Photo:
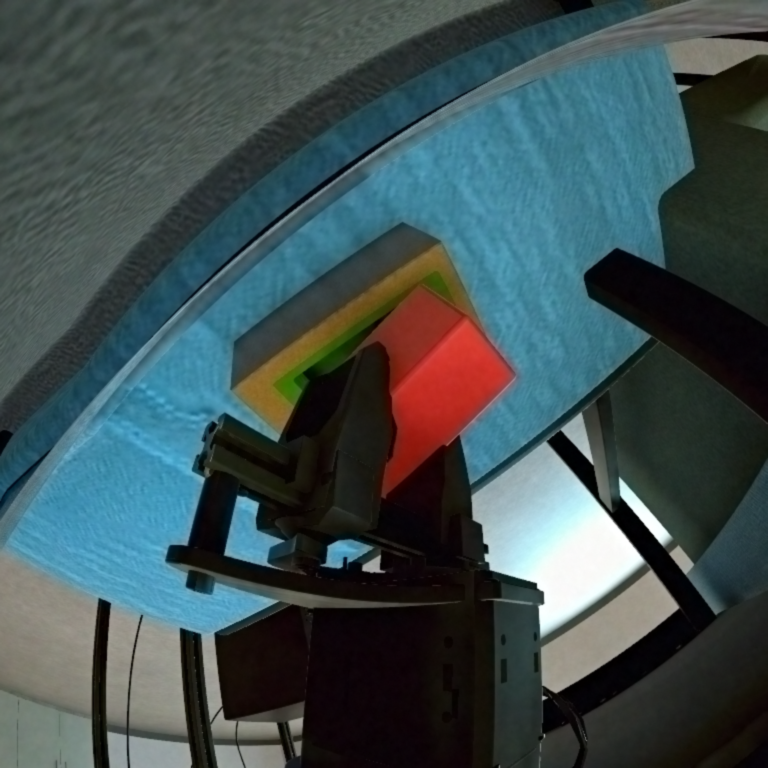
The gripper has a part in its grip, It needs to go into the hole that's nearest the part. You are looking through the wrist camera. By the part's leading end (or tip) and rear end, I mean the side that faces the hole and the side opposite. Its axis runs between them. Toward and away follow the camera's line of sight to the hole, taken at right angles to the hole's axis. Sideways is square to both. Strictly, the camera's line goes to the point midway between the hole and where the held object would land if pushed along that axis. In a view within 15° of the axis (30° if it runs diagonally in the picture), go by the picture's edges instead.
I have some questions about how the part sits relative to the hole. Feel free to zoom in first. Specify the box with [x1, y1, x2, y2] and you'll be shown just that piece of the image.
[200, 240, 550, 590]
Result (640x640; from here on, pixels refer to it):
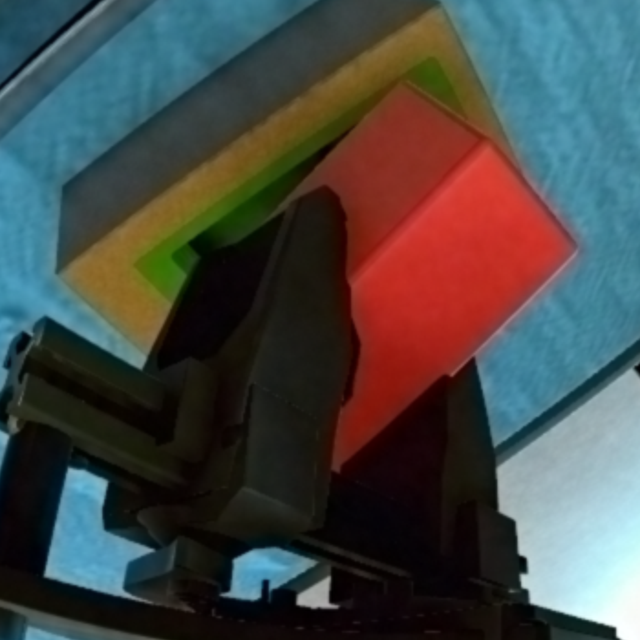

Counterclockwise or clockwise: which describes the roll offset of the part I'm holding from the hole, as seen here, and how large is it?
Counterclockwise, 12°.

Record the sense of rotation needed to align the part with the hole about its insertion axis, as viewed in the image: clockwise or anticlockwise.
clockwise

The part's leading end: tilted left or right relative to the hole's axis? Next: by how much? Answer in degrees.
left, 2°

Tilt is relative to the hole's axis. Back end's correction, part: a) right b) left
b

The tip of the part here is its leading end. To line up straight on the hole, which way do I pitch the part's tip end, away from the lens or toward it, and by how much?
Toward the lens, 2°

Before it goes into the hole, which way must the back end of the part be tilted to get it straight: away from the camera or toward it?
The back end must be tilted 2° away from the camera.

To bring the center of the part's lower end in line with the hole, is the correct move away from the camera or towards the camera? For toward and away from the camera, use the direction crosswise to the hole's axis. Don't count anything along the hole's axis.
away

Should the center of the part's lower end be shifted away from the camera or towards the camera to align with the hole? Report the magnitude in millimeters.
away, 7.2 mm

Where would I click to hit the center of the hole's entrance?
[325, 220]

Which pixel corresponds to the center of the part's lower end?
[336, 245]

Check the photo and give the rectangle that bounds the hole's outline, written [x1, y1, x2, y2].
[168, 86, 469, 339]

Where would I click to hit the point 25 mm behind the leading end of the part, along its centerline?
[388, 321]

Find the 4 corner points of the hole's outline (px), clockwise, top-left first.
[168, 255], [412, 86], [469, 190], [249, 339]

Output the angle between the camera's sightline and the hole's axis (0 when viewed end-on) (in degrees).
34°

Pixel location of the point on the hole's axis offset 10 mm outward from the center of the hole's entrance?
[339, 245]

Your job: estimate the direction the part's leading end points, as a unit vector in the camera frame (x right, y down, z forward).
[-0.32, -0.50, 0.81]

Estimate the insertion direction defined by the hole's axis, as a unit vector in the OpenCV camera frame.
[-0.30, -0.54, 0.79]

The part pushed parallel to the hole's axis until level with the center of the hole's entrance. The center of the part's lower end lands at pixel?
[309, 197]
